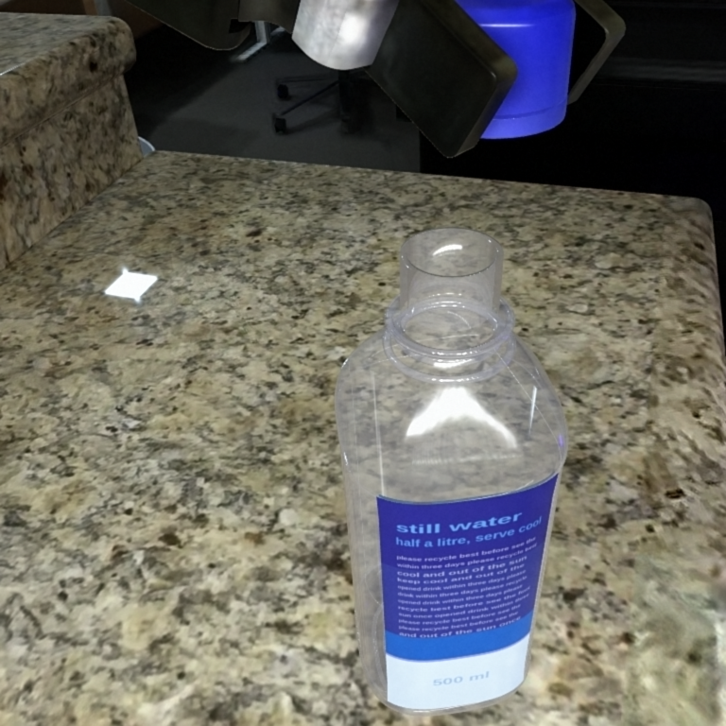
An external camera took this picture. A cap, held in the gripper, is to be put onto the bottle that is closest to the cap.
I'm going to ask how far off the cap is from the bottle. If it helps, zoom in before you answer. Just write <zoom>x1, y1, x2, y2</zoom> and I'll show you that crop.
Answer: <zoom>330, 0, 720, 390</zoom>
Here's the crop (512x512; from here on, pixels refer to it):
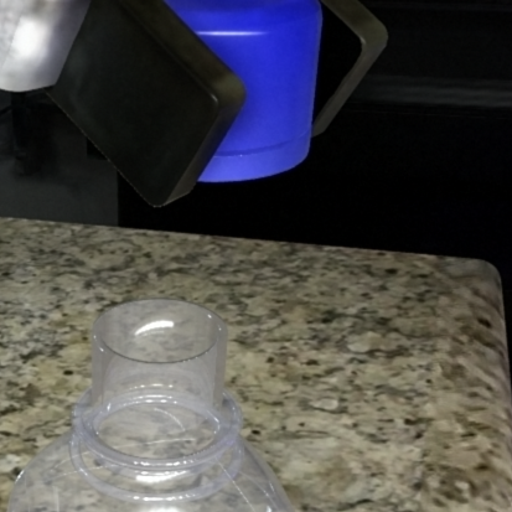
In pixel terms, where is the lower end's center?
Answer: (212, 148)
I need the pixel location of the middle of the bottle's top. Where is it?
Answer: (159, 330)
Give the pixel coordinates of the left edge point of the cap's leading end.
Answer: (118, 148)
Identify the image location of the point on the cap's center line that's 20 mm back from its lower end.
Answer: (220, 16)
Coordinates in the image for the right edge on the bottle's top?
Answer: (228, 332)
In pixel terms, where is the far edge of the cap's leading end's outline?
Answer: (211, 119)
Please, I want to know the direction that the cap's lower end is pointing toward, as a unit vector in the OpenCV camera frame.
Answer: [0.04, 0.80, 0.60]
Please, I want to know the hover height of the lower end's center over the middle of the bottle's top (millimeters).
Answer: 34 mm
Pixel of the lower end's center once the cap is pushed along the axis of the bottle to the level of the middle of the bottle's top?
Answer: (201, 327)
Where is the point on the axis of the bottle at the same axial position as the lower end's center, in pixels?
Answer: (164, 152)
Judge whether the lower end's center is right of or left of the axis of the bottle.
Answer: right
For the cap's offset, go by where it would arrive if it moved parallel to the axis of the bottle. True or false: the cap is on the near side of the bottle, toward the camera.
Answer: False
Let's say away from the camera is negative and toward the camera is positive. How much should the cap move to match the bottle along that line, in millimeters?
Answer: +2 mm
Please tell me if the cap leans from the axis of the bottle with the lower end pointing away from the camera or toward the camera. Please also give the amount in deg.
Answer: toward, 2 degrees
